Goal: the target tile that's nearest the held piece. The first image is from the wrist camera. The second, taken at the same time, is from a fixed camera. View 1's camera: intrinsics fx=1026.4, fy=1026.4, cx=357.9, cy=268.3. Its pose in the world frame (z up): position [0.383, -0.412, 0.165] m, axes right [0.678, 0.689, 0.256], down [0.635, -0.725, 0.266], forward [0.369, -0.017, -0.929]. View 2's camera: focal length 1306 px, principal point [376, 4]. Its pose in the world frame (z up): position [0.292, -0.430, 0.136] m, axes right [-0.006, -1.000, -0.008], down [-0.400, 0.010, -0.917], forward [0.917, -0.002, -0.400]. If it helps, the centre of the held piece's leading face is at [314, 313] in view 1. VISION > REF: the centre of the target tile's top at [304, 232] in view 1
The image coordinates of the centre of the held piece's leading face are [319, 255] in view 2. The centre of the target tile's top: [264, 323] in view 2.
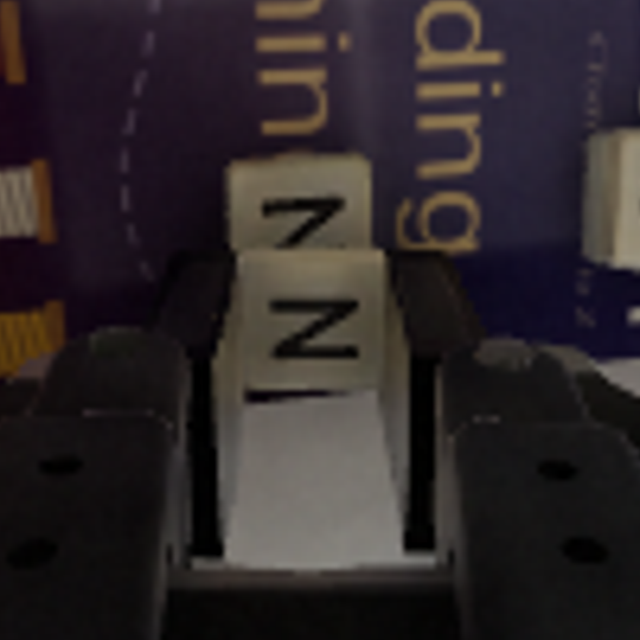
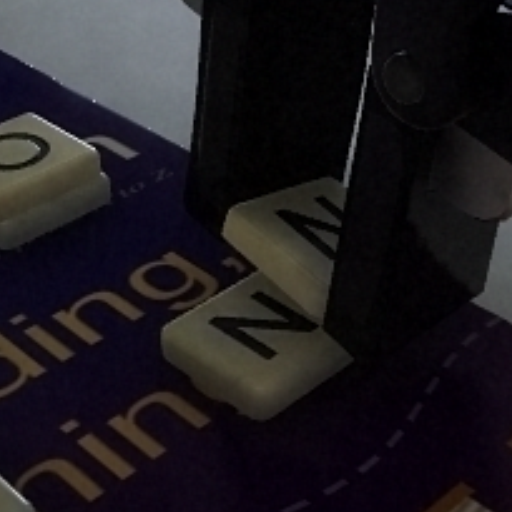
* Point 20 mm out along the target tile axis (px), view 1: [340, 272]
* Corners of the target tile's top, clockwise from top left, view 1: [228, 165], [372, 155], [375, 293], [236, 307]
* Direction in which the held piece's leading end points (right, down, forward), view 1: [-0.05, -0.45, 0.89]
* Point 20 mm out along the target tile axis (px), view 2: [256, 186]
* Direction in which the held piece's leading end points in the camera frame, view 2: [-0.27, 0.88, 0.40]
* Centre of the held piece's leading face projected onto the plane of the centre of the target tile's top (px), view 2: [320, 289]
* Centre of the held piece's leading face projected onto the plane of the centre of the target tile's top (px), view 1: [305, 301]
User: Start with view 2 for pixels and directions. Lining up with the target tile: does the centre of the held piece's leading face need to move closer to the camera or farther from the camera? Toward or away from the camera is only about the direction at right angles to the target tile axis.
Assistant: Closer
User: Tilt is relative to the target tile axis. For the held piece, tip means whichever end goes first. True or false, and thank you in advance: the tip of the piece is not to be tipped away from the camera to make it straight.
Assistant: True
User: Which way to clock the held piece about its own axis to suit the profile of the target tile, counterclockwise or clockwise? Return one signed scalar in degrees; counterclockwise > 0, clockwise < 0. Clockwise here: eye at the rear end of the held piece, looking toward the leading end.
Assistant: 1
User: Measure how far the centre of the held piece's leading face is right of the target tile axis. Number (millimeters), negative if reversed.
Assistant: 7
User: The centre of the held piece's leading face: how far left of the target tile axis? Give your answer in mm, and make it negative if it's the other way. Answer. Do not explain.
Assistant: -7
